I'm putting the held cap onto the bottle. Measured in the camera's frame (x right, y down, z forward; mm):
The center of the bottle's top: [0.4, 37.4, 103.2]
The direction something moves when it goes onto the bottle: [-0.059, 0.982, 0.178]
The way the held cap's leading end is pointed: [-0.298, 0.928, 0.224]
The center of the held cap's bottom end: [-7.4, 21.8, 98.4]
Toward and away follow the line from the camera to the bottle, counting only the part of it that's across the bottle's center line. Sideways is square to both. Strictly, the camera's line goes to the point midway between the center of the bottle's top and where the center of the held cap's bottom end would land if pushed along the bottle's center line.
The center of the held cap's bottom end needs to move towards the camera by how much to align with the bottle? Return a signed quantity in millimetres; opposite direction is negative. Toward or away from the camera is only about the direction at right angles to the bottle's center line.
-1.8

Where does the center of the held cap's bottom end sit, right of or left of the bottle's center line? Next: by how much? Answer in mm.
Left, 8.8 mm

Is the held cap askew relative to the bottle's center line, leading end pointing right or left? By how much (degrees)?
Left, 13.9°

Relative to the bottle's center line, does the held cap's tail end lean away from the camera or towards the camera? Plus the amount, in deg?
Towards, 3.4°
